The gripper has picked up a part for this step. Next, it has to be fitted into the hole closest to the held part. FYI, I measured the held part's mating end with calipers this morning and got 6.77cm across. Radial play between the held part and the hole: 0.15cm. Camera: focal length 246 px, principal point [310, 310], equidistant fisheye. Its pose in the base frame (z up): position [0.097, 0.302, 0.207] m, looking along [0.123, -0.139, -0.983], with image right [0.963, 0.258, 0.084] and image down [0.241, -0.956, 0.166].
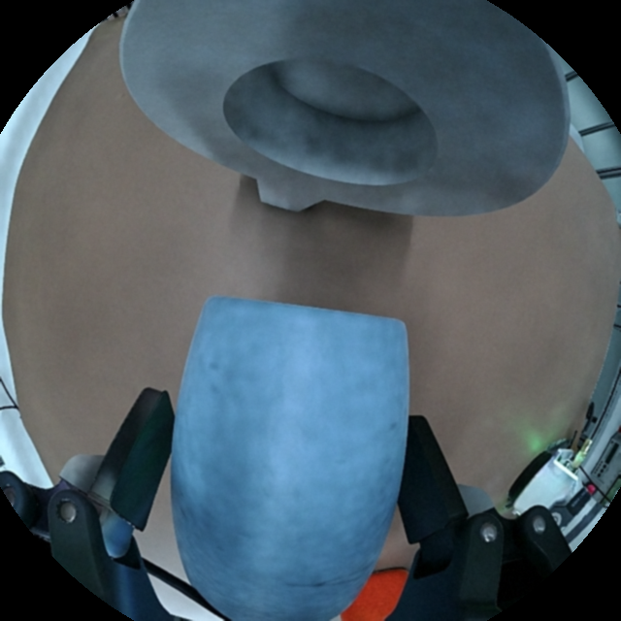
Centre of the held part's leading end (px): [306, 307]
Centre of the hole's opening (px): [326, 138]
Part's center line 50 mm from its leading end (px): [286, 465]
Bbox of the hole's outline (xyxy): [222, 58, 438, 185]
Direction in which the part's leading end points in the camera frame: [0.13, -0.99, -0.01]
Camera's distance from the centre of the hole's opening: 8.7 cm
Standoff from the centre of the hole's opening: 54 mm
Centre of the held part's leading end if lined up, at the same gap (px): [282, 297]
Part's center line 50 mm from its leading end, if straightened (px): [269, 449]
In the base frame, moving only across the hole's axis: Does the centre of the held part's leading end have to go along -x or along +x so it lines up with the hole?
-x
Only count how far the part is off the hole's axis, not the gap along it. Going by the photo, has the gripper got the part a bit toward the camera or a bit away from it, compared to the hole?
A bit toward the camera, 9 mm.
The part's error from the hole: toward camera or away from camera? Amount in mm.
Toward camera, 9 mm.
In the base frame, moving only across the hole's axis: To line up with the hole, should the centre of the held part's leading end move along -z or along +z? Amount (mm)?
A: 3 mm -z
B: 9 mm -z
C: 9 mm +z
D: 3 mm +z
B
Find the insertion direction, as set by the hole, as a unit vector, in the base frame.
[0.00, 1.00, 0.00]
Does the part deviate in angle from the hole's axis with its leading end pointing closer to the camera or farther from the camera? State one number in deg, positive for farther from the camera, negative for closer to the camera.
8
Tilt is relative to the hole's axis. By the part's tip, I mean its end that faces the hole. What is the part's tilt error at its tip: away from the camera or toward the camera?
The tip is off by 8° away from the camera.
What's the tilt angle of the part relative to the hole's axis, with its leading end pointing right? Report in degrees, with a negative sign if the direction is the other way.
-7
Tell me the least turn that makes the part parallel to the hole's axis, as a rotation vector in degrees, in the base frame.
[9, 0, -7]
